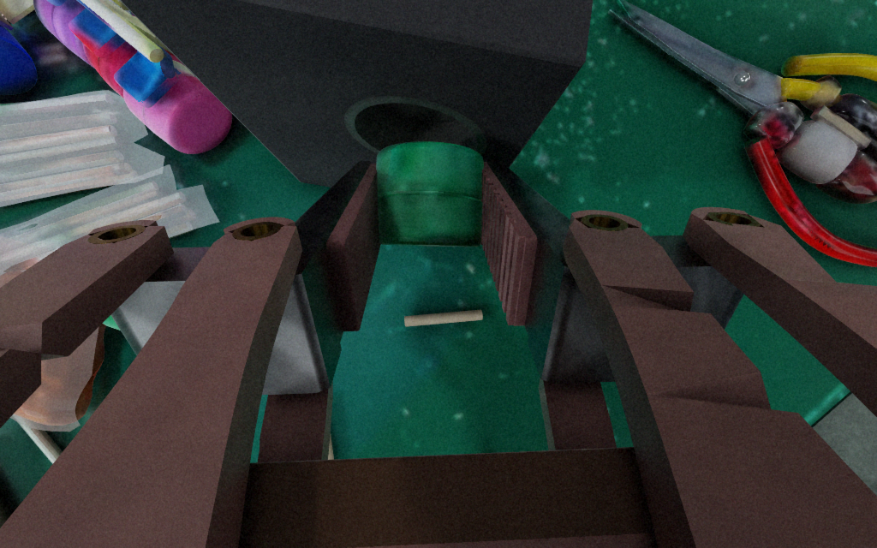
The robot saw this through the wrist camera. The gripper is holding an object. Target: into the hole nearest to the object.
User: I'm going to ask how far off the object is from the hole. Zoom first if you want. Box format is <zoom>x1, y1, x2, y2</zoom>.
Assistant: <zoom>280, 50, 550, 320</zoom>
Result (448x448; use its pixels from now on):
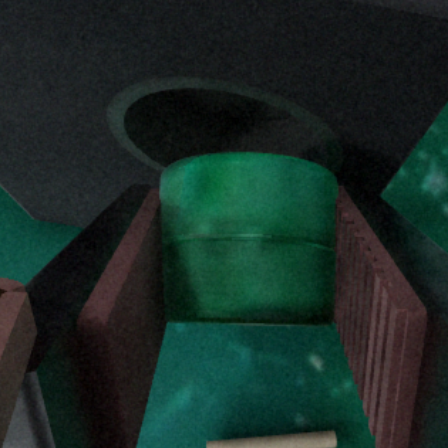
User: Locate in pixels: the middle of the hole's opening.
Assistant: (226, 147)
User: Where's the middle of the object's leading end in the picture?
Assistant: (249, 176)
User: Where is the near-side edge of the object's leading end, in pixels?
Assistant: (258, 149)
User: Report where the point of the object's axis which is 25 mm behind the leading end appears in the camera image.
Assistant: (246, 316)
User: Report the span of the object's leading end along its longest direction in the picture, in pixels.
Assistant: 177 px
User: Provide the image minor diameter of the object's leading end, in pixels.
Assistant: 48 px
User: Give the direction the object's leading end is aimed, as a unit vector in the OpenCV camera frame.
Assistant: [0.02, -1.00, -0.07]
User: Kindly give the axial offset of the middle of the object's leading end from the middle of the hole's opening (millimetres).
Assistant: 5.9 mm
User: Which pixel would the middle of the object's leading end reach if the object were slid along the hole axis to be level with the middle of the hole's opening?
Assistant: (254, 145)
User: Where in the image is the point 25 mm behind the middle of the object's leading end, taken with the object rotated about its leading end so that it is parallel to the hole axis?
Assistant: (228, 312)
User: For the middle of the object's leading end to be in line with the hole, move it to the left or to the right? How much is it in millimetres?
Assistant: Left, 5.0 mm
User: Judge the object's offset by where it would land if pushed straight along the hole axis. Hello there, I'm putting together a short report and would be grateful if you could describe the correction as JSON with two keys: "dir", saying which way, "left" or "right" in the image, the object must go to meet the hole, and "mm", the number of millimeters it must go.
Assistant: {"dir": "left", "mm": 5.0}
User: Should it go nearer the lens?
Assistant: No
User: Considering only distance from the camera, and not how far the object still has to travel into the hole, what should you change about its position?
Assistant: Move it farther from the camera
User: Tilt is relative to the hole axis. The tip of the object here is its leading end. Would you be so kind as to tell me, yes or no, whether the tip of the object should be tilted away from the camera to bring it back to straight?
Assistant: Yes
